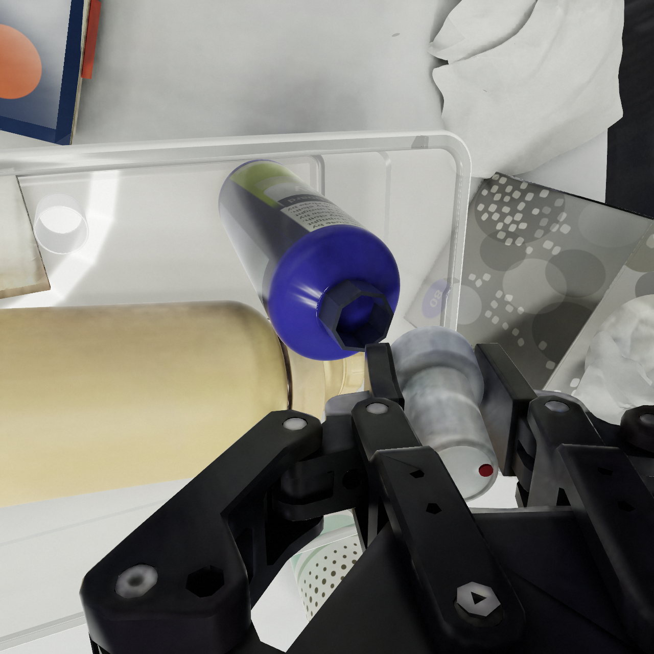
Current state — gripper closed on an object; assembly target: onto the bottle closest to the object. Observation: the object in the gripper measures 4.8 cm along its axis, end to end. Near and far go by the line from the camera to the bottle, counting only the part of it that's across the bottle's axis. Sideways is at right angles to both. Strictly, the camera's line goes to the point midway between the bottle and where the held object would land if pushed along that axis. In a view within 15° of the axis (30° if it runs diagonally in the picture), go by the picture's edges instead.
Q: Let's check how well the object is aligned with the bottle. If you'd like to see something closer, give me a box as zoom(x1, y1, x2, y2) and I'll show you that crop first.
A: zoom(290, 160, 650, 520)
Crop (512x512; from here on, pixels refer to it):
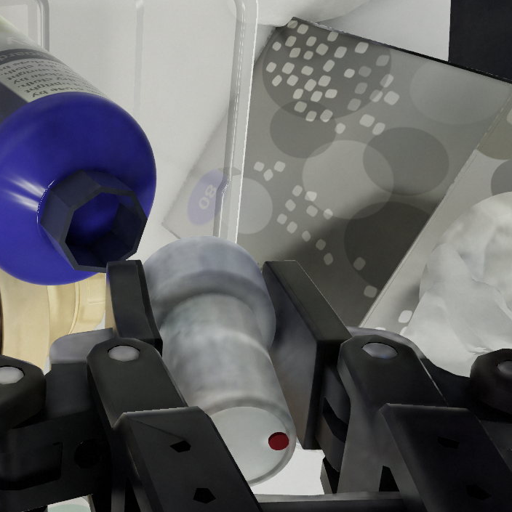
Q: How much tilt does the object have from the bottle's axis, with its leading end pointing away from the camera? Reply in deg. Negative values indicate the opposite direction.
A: 15
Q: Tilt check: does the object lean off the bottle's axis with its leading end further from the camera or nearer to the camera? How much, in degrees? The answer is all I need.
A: Further, 15°
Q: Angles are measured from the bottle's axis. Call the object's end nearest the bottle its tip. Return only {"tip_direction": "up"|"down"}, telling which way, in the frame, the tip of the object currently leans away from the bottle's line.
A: {"tip_direction": "up"}
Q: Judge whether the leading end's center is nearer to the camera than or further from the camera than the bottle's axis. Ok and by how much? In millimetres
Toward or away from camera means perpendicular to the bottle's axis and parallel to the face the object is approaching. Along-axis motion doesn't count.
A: Further, 9.7 mm
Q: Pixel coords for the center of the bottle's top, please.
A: (104,231)
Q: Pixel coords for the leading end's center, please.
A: (197,293)
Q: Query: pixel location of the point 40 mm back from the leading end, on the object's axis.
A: (238,415)
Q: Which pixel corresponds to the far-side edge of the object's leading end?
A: (236,334)
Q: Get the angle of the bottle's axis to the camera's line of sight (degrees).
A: 36°
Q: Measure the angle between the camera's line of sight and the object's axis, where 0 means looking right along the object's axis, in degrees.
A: 32°
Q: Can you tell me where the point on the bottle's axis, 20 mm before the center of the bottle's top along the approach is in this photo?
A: (145,268)
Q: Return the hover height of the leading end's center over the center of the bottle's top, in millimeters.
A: 26.4 mm
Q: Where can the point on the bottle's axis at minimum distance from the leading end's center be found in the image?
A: (160,282)
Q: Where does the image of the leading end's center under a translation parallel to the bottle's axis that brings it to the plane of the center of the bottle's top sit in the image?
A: (138,242)
